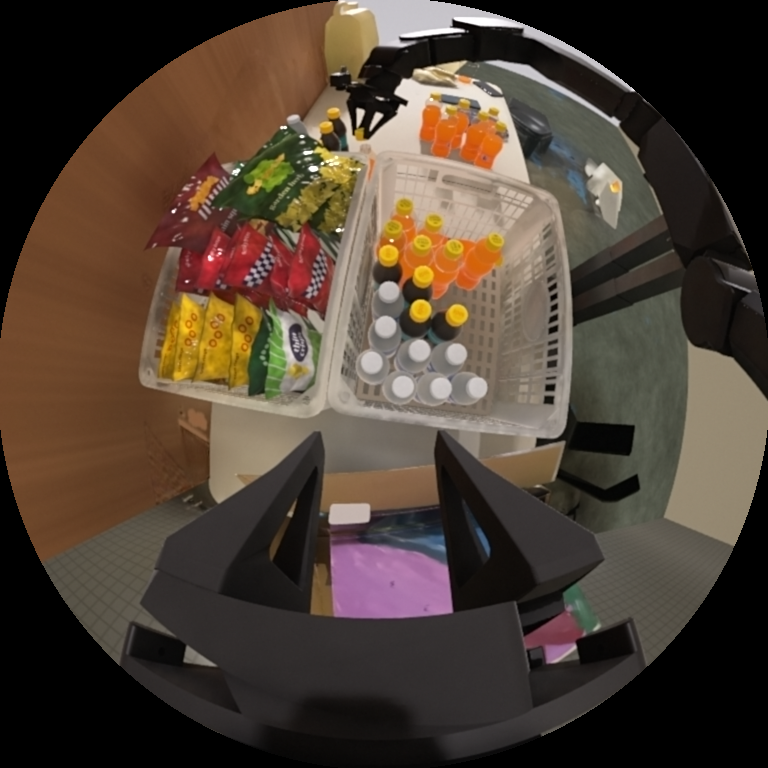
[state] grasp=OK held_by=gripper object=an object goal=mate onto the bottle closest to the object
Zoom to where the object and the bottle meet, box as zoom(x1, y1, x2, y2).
zoom(310, 80, 410, 180)
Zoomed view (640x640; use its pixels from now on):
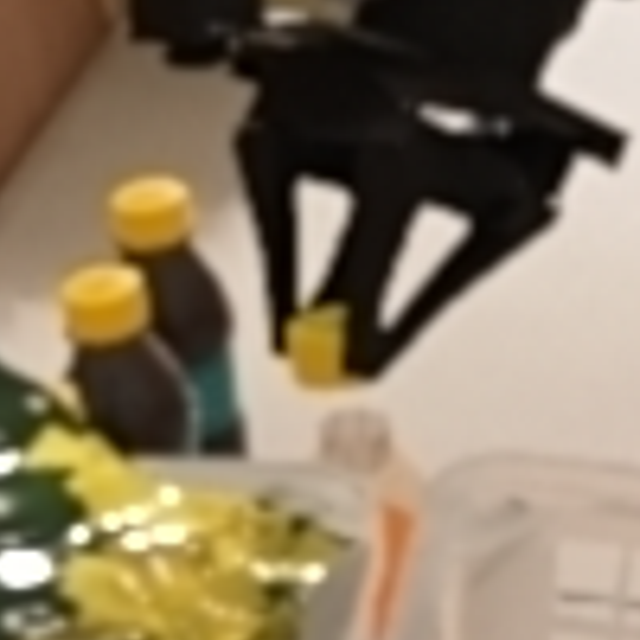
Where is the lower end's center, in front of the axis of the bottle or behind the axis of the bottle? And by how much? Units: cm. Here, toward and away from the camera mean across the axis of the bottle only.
Unclear from this view: somewhere between 1.7 cm in front and 0.1 cm in front. I'd look again from closer, or from another side.
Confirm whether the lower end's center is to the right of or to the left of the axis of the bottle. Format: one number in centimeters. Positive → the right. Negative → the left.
-0.4
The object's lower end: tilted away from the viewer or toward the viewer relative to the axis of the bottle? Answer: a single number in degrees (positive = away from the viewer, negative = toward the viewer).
-12
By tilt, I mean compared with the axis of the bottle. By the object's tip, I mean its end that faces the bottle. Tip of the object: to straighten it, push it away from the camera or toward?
Away
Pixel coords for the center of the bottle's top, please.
(354, 426)
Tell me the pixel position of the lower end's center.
(339, 374)
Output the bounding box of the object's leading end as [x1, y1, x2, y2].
[292, 358, 387, 391]
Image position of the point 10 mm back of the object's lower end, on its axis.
(337, 347)
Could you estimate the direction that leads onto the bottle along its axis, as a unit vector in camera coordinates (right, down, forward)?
[-0.02, 0.03, 1.00]
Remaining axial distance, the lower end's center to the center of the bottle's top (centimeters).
Unclear from this far: about 0.2 to 6.2 cm. A closer look would help.
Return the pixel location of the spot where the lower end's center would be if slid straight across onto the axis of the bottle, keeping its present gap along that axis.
(351, 366)
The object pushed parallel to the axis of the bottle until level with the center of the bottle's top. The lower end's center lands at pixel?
(343, 434)
